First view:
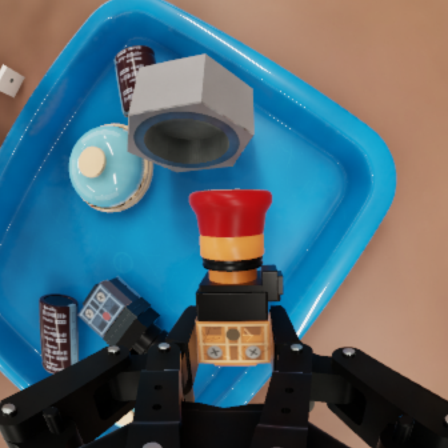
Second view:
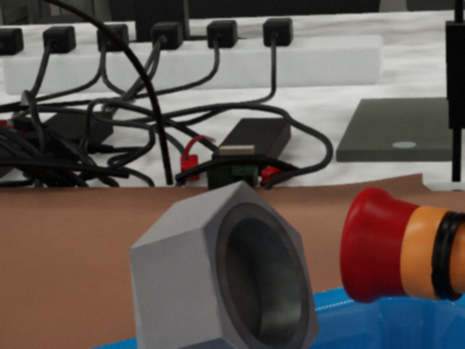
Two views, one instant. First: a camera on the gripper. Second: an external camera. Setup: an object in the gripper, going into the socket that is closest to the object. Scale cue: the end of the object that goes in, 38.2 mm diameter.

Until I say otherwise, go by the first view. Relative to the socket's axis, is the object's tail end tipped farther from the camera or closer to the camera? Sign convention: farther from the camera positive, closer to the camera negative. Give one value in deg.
22
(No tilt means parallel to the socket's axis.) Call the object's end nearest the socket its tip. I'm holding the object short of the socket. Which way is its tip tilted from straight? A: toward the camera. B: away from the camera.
A
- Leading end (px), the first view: (230, 189)
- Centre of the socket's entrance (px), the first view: (186, 143)
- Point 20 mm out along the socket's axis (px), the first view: (183, 180)
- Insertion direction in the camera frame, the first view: [-0.03, -0.91, 0.42]
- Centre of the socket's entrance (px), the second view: (264, 281)
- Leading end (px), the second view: (357, 243)
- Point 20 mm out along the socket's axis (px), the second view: (316, 267)
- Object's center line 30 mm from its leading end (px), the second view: (445, 255)
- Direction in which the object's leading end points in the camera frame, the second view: [-0.89, -0.10, 0.45]
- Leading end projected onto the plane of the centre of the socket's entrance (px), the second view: (293, 261)
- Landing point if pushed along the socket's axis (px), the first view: (230, 142)
